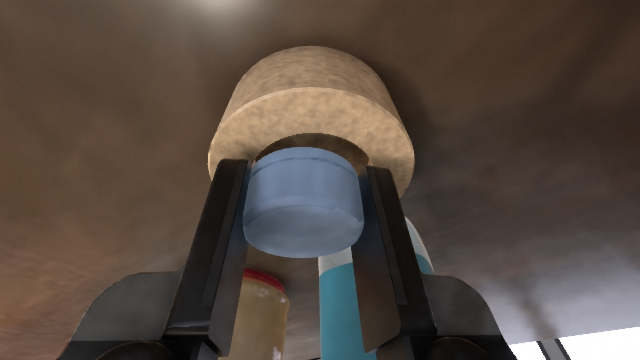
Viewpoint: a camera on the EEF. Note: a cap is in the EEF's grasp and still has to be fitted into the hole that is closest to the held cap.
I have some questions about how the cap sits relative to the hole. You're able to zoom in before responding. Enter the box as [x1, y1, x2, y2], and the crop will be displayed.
[190, 40, 430, 280]
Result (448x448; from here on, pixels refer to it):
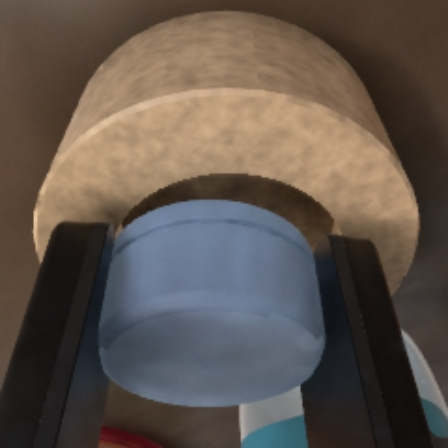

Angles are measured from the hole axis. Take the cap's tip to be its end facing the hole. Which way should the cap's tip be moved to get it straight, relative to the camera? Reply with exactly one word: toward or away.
away

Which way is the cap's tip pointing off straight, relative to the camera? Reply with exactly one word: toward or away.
toward

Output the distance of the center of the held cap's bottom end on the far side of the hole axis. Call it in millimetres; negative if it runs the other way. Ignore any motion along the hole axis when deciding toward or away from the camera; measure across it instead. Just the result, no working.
-1.7

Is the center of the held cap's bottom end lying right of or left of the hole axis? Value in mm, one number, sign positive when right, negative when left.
-2.6

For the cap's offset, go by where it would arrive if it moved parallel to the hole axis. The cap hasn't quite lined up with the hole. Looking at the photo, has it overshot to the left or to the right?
It has overshot to the left.

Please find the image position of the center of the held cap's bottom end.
(212, 271)

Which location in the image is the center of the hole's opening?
(229, 268)

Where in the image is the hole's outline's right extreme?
(342, 268)

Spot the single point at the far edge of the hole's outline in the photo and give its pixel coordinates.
(227, 334)

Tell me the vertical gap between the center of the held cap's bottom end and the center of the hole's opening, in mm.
2.2

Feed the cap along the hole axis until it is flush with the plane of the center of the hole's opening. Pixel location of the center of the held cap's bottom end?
(212, 261)
